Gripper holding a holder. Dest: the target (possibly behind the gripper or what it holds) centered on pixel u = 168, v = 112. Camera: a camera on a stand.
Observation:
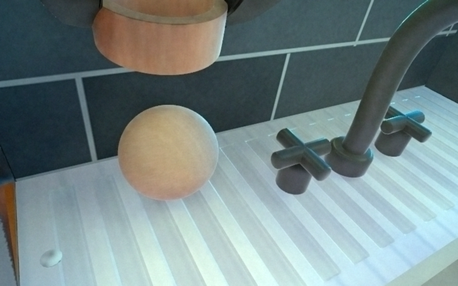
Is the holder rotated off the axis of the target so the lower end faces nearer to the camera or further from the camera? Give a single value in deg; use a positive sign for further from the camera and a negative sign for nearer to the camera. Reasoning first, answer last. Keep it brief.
Lower end at [160, 40]
10 mm back along its center line: [160, 10]
If it were straight, that would be at [159, 9]
The difference has a component of 1.1 px nearer to the camera
At about 0.95 px/mm, that's 1.1 / 0.95 = 1.2 mm
Its rear end leans asin(1.2 / 10) = 7° that way, so its lower end points further from the camera
Final answer: 7
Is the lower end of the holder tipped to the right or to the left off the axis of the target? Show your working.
Lower end at [160, 40]
10 mm back along its center line: [160, 10]
If it were straight, that would be at [159, 9]
The difference has a component of 1.0 px to the right
At about 3.27 px/mm, that's 1.0 / 3.27 = 0.3 mm
Its rear end leans asin(0.3 / 10) = 2° that way, so its lower end points to the left
Final answer: Left
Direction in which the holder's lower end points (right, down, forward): [-0.17, 0.70, 0.70]
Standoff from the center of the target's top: 28.1 mm
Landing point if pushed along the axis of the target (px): [161, 111]
